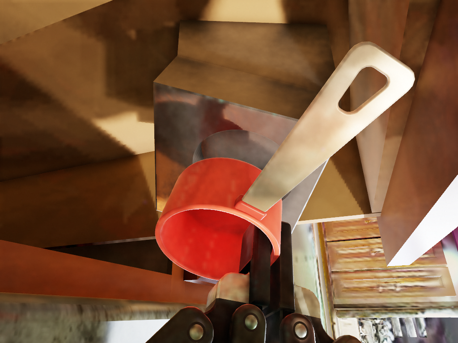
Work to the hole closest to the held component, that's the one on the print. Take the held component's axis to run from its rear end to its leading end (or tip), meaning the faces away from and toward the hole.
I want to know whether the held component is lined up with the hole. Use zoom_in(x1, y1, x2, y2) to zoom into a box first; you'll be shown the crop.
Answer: zoom_in(100, 90, 350, 340)
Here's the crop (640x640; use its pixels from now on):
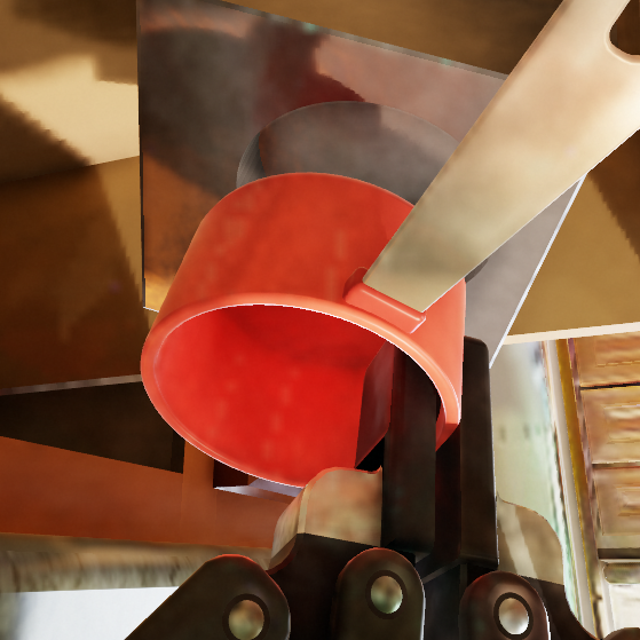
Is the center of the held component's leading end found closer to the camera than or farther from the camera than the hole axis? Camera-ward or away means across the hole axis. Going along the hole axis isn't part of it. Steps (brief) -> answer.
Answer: Leading end at (329, 270), hole at (363, 213)
Gap along the axis ≈ 22.6 mm
Pushed straight in, it lands at (353, 194)
Its miss has a component of 15.0 px closer to the camera
Scale that way ≈ 3.45 px/mm
Offset = 15.0 / 3.45 = 4.3 mm
Final answer: closer
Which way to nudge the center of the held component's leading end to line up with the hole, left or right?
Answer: right
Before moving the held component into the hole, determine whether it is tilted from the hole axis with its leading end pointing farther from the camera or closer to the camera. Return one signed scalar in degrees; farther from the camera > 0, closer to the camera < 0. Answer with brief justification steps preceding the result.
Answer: If it were straight, the held component would be seen about 48° from end-on
It's seen about 47° from end-on
Its rear end leans 48 - 47 = 1° closer to the camera, so its leading end points farther from the camera
Final answer: 1
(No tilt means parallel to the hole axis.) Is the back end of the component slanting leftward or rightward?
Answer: It slants rightward.
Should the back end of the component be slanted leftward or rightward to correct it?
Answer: It should be slanted leftward.
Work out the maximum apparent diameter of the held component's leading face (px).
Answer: 262 px
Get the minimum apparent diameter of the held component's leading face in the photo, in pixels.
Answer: 179 px
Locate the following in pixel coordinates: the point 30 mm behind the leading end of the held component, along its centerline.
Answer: (297, 401)
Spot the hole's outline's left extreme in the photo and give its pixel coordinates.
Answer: (237, 173)
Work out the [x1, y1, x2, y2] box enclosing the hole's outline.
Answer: [236, 100, 499, 304]
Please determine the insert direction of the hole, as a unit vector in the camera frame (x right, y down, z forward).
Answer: [0.23, -0.65, 0.72]
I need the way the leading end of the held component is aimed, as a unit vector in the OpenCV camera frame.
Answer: [0.17, -0.66, 0.73]
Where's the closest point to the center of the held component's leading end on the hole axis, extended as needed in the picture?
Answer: (340, 289)
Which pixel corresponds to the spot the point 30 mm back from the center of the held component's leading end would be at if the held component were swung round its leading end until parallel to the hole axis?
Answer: (286, 399)
